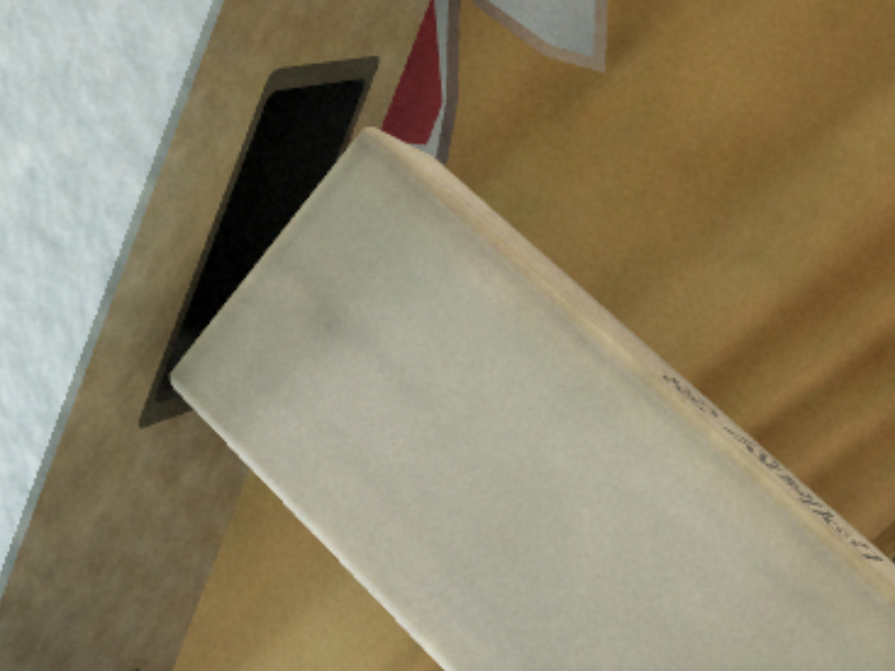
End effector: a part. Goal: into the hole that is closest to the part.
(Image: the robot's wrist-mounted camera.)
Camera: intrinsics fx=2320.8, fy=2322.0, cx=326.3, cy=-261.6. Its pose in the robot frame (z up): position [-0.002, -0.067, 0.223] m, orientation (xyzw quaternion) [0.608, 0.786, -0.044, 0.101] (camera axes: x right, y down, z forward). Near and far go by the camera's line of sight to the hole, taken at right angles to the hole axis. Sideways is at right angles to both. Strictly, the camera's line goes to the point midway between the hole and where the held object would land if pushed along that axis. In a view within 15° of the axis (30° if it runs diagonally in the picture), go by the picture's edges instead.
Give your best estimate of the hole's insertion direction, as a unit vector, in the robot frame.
[-0.11, -0.95, -0.31]
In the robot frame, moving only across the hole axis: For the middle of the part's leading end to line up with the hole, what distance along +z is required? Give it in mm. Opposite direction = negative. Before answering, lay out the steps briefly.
Move toward the bottom of the picture ≈ -0.2 mm, along [0.91, -0.22, 0.34]
Move to the far side ≈ 2.7 mm, along [0.39, 0.24, -0.89]
z: -0.2 × 0.34 + 2.7 × -0.89 = -2.5 mm
Final answer: -2.5
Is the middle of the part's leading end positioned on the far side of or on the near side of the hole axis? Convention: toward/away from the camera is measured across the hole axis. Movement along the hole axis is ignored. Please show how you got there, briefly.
Leading end at [300, 262], hole at [262, 237]
Gap along the axis ≈ 5.1 mm
Pushed straight in, it lands at [249, 231]
Its miss has a component of 14.2 px to the near side
Scale that way ≈ 5.16 px/mm
Offset = 14.2 / 5.16 = 2.8 mm
Final answer: near side
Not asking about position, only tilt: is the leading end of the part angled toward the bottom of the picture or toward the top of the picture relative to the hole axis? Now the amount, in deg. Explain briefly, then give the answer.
Leading end at [300, 262]
30 mm back along its center line: [583, 532]
If it were straight, that would be at [635, 458]
The difference has a component of 90.0 px toward the bottom of the picture
At about 14.37 px/mm, that's 90.0 / 14.37 = 6.3 mm
Its tail end leans asin(6.3 / 30) = 12° that way, so its leading end points toward the top of the picture
Final answer: up, 12°
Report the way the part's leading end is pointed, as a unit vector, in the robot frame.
[-0.29, -0.87, -0.39]
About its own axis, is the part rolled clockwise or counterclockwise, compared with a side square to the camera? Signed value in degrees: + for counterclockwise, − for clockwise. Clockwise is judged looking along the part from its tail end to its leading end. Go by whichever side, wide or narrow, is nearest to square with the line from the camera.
10
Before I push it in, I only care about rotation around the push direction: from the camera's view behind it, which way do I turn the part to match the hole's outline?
Counterclockwise
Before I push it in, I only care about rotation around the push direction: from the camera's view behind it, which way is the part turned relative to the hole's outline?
Clockwise
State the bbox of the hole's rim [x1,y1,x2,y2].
[151, 77, 367, 405]
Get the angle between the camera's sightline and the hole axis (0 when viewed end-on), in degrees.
66°
